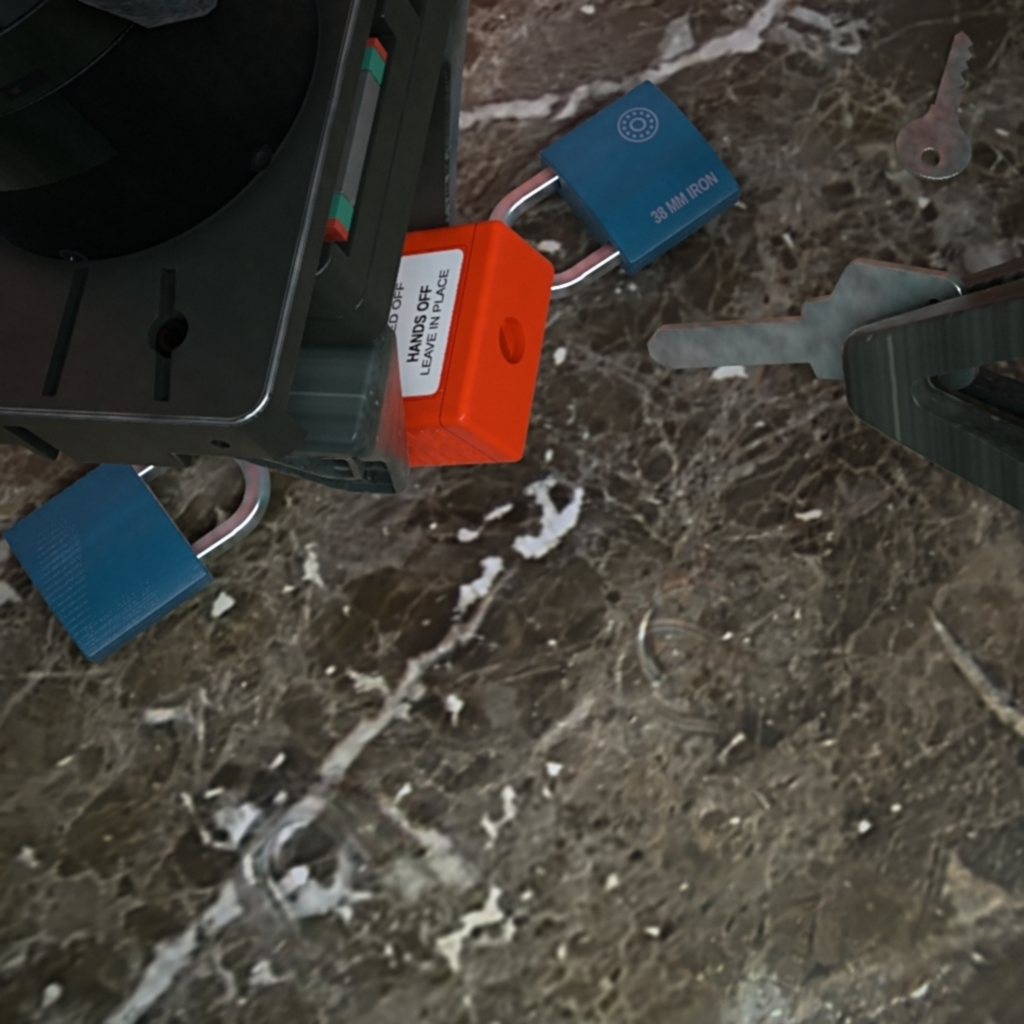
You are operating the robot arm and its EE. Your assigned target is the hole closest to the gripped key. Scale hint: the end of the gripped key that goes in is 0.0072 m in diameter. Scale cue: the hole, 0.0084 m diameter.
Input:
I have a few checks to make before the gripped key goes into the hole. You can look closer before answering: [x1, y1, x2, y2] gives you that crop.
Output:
[340, 120, 840, 620]
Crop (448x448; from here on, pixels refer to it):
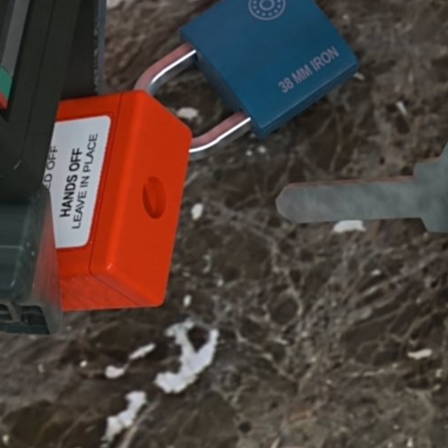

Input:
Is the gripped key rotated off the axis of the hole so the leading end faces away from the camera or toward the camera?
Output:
away

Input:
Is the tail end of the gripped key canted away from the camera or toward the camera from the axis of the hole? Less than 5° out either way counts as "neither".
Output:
neither

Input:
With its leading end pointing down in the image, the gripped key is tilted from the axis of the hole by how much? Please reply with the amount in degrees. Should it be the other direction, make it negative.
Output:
-1

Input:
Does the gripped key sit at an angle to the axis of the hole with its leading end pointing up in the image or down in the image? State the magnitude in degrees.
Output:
1° up

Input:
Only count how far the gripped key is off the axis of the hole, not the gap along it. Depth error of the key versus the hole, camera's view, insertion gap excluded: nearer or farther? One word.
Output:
nearer

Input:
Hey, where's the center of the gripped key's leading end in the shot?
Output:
[278, 204]

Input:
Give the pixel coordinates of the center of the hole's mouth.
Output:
[154, 197]

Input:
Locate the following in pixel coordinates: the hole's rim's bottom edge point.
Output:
[156, 219]

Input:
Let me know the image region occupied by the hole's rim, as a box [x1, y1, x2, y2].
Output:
[142, 176, 165, 218]

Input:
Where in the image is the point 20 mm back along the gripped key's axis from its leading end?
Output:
[374, 198]

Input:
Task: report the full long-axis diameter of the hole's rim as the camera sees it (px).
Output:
43

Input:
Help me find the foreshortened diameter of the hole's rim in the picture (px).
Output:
23

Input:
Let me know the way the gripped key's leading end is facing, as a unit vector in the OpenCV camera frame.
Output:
[-0.80, -0.01, 0.60]

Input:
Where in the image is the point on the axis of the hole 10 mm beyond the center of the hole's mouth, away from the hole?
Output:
[197, 193]

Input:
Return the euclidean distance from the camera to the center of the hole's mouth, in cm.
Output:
30.6 cm

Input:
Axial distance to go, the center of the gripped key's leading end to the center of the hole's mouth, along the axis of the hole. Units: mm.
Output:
29 mm

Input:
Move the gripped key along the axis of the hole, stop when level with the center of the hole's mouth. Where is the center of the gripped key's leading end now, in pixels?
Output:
[151, 215]
